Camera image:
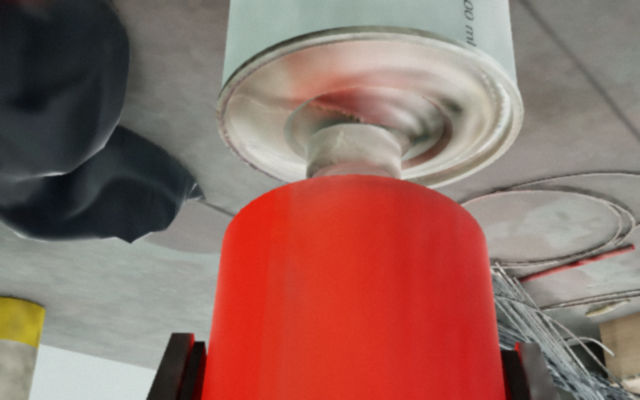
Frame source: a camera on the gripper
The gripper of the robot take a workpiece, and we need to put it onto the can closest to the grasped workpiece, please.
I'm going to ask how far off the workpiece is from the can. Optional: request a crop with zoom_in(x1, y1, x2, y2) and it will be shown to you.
zoom_in(180, 50, 530, 400)
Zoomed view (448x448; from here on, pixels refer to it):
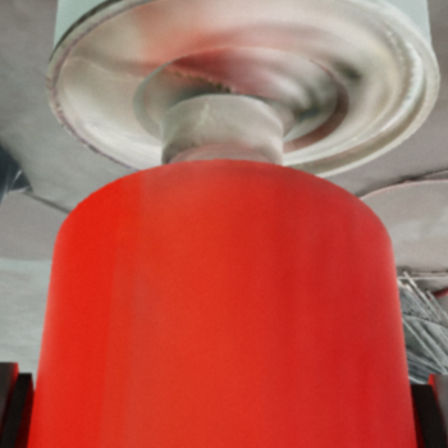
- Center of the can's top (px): (221, 171)
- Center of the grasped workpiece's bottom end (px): (222, 270)
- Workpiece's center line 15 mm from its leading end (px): (221, 349)
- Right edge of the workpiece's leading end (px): (392, 272)
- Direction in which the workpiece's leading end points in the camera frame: [0.04, -0.78, 0.63]
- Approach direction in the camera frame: [0.03, -0.90, 0.44]
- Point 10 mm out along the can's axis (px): (221, 222)
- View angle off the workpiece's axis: 55.6 degrees
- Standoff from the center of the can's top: 20.4 mm
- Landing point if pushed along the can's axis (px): (222, 161)
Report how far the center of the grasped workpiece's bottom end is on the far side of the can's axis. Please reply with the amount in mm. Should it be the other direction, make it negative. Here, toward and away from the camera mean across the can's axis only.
-3.9
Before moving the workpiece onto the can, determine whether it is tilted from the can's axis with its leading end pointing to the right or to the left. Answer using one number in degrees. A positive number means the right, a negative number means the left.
+0.2
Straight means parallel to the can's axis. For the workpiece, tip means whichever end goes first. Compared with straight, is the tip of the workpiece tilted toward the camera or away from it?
The tip is tilted 13.3° away from the camera.
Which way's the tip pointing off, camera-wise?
Away from the camera.
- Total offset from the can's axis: 3.9 mm
